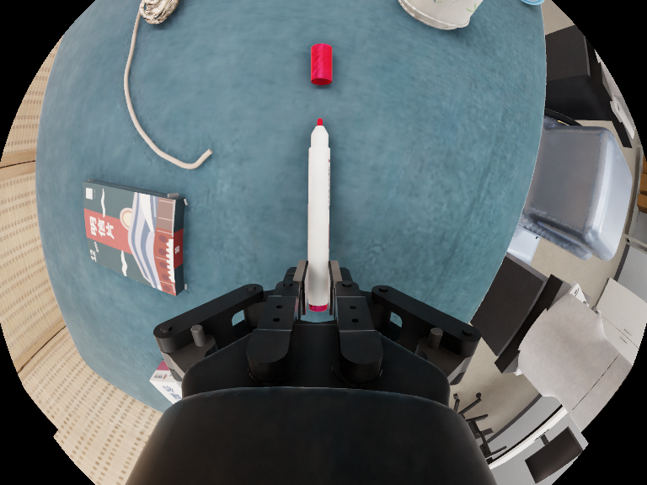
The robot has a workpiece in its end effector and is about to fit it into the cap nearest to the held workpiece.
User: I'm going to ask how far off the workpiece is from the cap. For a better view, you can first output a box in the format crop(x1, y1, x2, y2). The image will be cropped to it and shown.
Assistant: crop(270, 70, 370, 170)
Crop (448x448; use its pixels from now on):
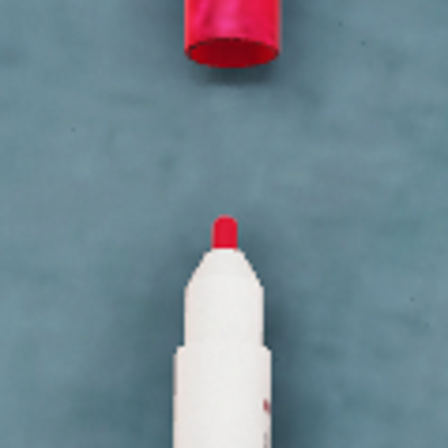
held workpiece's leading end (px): (225, 218)
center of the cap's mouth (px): (232, 54)
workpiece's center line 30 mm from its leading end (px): (222, 389)
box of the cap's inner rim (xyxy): [190, 40, 273, 66]
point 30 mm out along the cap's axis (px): (231, 219)
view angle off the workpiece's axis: 63°
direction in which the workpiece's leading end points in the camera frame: [0.01, -1.00, -0.07]
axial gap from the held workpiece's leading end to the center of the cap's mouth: 3.01 cm
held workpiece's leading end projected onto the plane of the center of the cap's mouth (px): (225, 49)
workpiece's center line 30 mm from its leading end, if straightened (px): (225, 397)
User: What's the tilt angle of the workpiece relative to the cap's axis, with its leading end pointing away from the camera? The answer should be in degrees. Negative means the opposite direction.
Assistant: +16
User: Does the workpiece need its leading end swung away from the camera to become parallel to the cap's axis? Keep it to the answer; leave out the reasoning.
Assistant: no
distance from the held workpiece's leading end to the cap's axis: 0.23 cm
